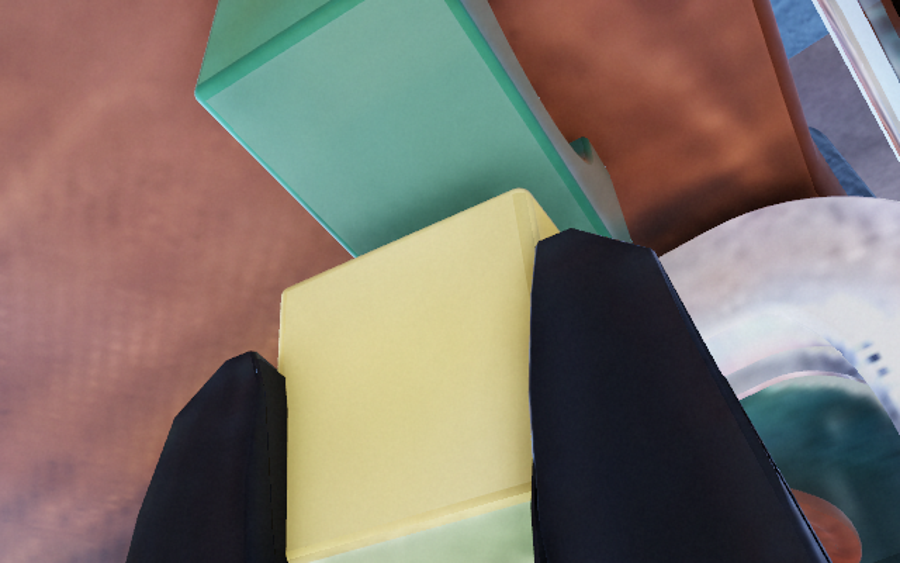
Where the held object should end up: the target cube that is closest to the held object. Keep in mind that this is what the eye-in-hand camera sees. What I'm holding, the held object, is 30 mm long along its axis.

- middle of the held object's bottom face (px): x=462, y=303
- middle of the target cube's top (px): x=454, y=215
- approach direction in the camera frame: [-0.07, -0.71, 0.70]
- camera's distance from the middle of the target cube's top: 10.1 cm
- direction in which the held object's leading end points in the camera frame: [-0.08, -0.81, 0.59]
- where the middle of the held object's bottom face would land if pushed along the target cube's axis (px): x=453, y=226
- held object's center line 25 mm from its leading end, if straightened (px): x=484, y=500
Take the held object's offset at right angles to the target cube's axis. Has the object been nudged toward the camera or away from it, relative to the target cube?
Away from it
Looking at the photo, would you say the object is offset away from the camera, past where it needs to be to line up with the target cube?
Yes
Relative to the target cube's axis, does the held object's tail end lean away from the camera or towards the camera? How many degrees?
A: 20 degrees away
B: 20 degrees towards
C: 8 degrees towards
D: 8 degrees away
D
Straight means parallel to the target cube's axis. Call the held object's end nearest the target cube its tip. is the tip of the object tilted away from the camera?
no
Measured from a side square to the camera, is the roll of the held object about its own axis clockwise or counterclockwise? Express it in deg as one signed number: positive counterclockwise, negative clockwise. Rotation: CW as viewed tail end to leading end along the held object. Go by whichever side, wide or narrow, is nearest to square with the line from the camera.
26
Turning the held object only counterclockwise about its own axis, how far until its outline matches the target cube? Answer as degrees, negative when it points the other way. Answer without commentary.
1
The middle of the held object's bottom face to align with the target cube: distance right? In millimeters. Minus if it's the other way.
0.3
